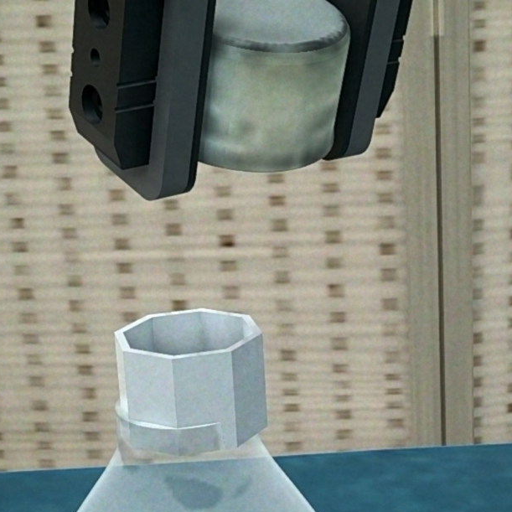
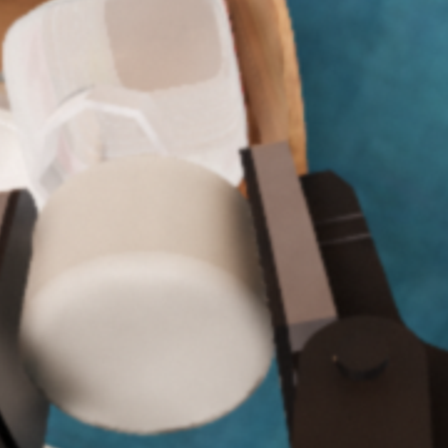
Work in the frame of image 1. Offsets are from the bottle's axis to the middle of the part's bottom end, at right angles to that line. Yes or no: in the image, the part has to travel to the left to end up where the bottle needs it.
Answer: Yes

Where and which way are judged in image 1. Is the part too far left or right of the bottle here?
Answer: right

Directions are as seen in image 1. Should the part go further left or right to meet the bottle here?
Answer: left

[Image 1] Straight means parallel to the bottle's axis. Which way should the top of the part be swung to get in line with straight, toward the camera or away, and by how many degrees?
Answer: Away from the camera, 15°

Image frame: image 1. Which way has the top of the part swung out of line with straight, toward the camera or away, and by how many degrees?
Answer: Toward the camera, 15°

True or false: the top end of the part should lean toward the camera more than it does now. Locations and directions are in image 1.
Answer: False

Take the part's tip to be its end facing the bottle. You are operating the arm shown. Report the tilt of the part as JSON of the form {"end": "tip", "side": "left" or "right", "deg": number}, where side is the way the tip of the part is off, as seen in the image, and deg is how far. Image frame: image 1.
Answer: {"end": "tip", "side": "left", "deg": 10}

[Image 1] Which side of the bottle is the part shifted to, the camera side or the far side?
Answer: The far side, 3.1 mm.

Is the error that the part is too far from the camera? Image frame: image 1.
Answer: Yes
